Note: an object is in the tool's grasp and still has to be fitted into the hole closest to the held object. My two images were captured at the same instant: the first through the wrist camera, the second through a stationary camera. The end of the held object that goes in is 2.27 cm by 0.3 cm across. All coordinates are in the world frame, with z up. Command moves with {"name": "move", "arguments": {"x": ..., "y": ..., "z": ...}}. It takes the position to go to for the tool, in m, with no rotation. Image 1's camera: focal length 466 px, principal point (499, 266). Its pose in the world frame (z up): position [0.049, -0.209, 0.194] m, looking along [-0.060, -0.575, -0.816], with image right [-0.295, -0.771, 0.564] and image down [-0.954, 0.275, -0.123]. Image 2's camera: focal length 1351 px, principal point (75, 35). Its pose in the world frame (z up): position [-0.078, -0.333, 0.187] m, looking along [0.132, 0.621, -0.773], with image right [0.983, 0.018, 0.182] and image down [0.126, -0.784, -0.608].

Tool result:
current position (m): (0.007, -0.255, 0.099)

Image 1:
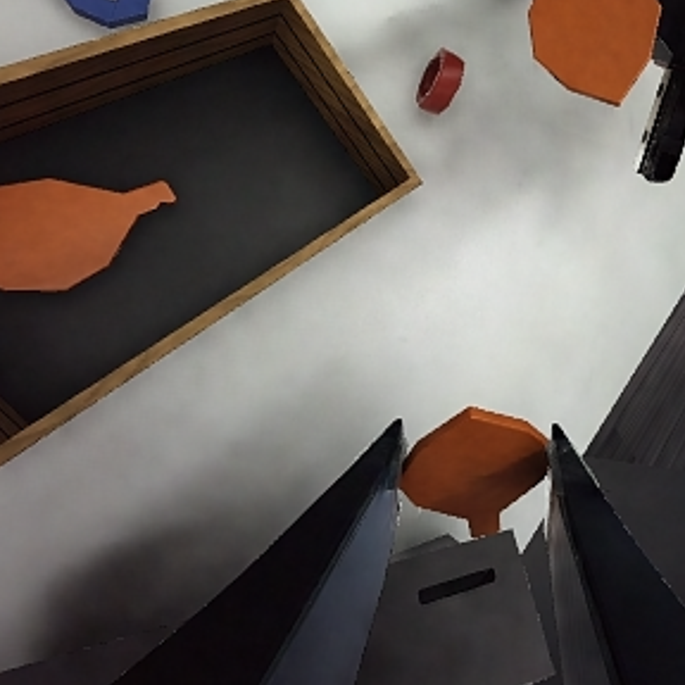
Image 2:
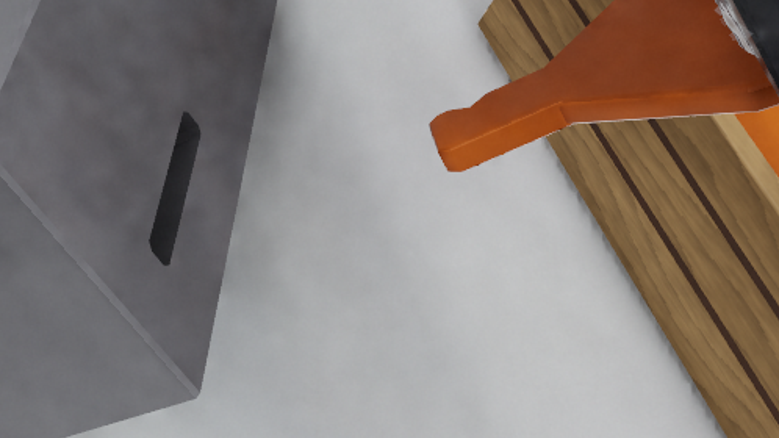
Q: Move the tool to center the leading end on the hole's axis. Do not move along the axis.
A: {"name": "move", "arguments": {"x": 0.004, "y": -0.250, "z": 0.101}}
